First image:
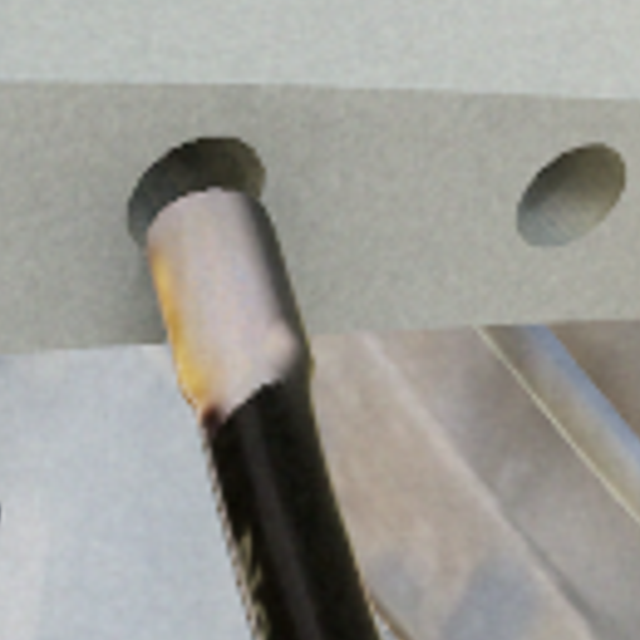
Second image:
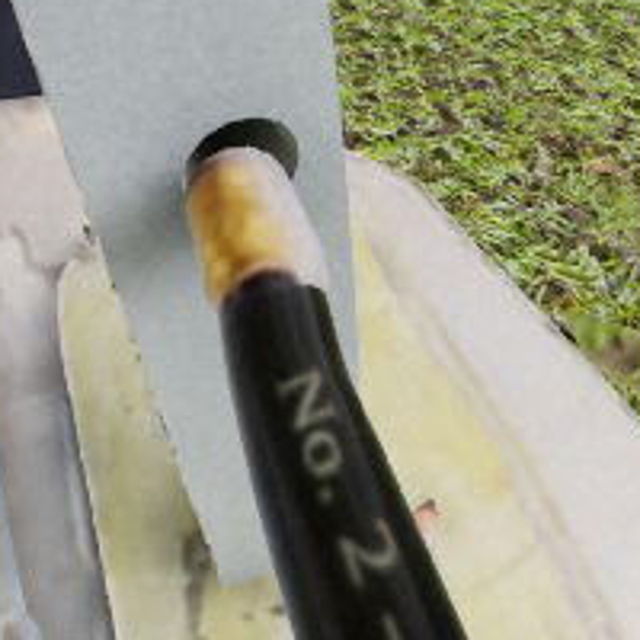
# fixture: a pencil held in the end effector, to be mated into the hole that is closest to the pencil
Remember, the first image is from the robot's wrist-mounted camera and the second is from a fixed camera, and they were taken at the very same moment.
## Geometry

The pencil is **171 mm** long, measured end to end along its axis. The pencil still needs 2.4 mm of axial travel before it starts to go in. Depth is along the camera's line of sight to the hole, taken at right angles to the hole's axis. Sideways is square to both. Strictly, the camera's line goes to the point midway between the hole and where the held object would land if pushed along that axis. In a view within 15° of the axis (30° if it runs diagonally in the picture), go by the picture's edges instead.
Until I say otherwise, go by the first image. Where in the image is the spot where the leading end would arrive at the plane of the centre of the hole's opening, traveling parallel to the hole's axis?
(196, 214)

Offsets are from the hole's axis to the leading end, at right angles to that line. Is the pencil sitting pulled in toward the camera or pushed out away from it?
Pushed out away from the camera, 2 mm.

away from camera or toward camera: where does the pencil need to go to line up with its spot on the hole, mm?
toward camera, 2 mm

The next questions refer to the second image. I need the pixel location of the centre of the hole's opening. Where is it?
(241, 170)

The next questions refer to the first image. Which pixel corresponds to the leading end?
(206, 230)

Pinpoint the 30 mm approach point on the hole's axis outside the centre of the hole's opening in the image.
(345, 412)

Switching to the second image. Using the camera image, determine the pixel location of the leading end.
(234, 193)

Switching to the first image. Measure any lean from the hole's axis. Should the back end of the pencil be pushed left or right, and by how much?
Right, 12.0°

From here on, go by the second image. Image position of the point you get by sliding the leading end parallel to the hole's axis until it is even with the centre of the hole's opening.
(227, 180)

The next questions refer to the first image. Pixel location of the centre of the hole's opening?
(196, 198)

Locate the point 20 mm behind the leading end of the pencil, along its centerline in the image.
(258, 389)

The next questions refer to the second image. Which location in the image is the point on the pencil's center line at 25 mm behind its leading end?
(293, 332)
